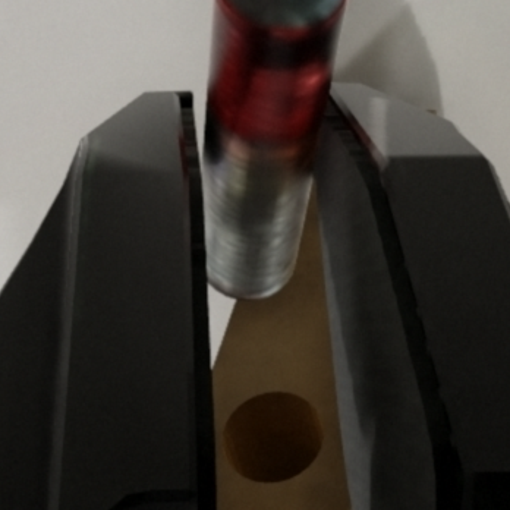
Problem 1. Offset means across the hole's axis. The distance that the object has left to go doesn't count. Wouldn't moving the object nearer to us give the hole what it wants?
Yes

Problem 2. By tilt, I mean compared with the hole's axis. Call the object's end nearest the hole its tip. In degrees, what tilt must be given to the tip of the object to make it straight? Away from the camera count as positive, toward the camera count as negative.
-17°

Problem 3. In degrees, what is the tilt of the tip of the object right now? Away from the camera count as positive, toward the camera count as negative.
+17°

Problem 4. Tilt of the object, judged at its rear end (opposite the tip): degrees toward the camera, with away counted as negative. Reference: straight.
17°

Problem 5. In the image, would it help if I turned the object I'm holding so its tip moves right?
Yes

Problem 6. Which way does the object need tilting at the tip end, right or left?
Right

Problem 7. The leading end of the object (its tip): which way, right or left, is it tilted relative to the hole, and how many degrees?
Left, 12°

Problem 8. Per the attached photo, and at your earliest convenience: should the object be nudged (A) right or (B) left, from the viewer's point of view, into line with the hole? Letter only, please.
B

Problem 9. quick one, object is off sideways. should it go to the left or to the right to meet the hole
to the left

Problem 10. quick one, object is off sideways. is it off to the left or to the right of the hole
to the right
